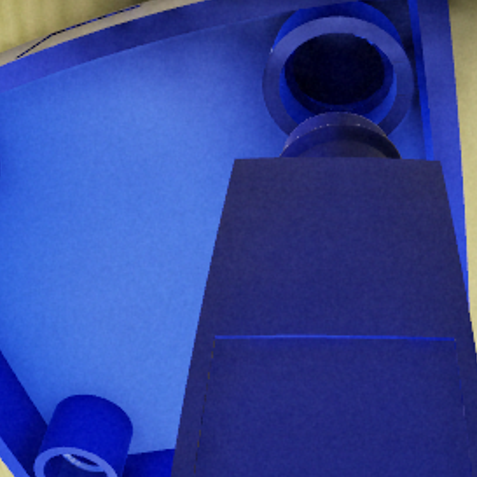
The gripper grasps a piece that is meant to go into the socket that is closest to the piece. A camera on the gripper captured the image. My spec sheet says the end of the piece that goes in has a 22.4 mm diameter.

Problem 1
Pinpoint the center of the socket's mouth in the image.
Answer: (337, 86)

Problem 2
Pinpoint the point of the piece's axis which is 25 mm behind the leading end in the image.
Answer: (335, 236)

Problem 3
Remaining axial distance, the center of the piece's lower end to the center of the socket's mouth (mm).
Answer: 23.7 mm

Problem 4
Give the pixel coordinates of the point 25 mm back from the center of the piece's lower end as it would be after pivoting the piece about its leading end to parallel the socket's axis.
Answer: (336, 218)

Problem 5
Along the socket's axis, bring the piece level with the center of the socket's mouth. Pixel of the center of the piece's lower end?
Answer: (337, 116)

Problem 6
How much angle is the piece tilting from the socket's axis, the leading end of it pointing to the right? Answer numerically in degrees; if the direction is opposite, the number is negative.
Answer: 0

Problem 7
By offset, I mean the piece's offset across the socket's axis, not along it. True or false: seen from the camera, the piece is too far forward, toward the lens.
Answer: False

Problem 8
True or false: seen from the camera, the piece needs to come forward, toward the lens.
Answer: True

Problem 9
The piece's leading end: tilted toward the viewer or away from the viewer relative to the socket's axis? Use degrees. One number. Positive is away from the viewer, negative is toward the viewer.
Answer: -8

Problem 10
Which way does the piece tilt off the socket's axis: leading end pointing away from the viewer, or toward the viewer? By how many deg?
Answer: Toward, 8°
